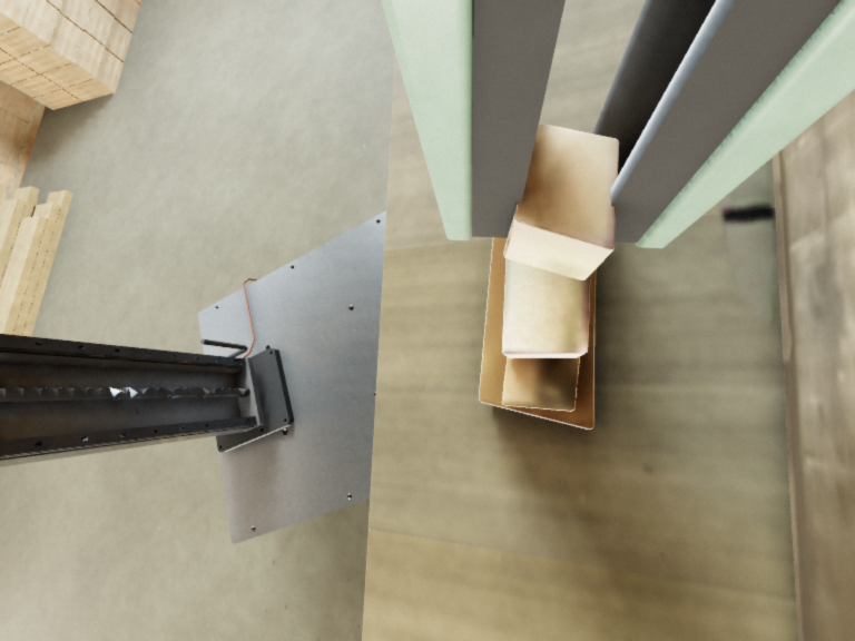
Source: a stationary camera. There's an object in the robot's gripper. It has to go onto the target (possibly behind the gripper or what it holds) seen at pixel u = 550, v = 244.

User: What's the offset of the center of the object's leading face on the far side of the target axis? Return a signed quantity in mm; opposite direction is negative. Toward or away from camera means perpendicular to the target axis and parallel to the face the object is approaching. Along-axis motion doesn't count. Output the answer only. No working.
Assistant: 0
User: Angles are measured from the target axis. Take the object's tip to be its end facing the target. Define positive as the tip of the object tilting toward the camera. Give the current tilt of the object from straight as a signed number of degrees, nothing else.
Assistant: 8
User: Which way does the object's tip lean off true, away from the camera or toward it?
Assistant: Toward
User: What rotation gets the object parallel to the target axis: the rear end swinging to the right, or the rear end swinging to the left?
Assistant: Left
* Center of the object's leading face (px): (551, 225)
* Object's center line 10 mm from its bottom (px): (565, 189)
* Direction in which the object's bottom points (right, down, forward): [0.12, 0.30, 0.95]
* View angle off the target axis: 23°
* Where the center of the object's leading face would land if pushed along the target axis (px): (550, 243)
